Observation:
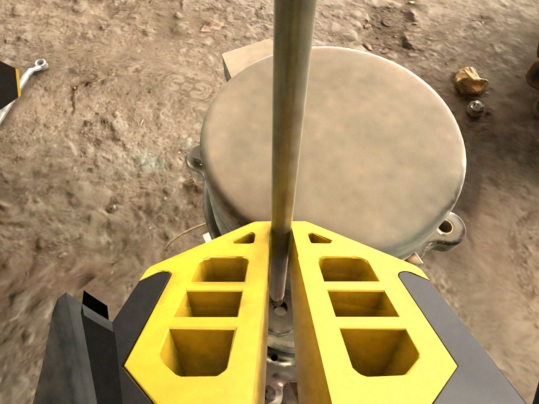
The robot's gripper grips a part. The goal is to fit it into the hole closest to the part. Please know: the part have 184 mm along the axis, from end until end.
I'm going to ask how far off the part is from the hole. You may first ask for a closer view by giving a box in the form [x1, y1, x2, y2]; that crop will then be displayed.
[220, 240, 320, 340]
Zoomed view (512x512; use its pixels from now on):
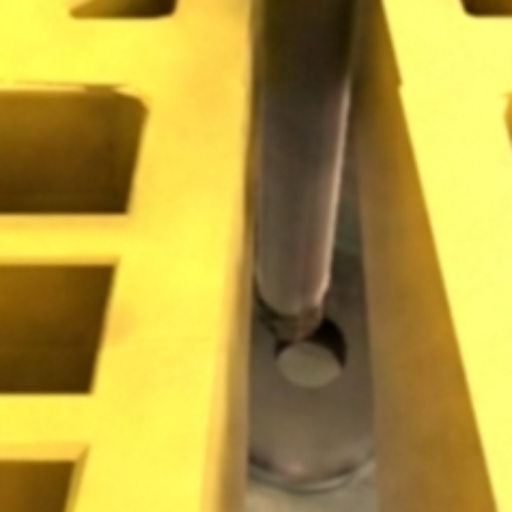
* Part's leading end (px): x=290, y=310
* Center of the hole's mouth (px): x=310, y=349
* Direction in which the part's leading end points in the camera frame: [0.00, 0.52, 0.85]
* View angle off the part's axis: 17°
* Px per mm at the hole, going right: 12.4
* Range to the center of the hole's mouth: 16.1 cm
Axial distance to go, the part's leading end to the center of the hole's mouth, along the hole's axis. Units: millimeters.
Unclear from nearly end-on: probably 0 to 12 mm. A look from the side would settle it.
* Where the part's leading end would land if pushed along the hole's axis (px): x=289, y=319
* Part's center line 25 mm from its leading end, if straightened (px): x=296, y=218
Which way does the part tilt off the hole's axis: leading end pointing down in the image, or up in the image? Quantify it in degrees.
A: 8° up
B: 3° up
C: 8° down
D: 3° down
D
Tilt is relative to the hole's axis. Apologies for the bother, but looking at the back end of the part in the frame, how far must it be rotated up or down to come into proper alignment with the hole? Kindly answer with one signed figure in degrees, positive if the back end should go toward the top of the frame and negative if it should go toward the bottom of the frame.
-3°
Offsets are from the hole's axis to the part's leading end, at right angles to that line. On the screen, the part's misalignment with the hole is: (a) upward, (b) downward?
(a) upward
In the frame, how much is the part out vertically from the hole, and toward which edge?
2.4 mm, toward the top edge
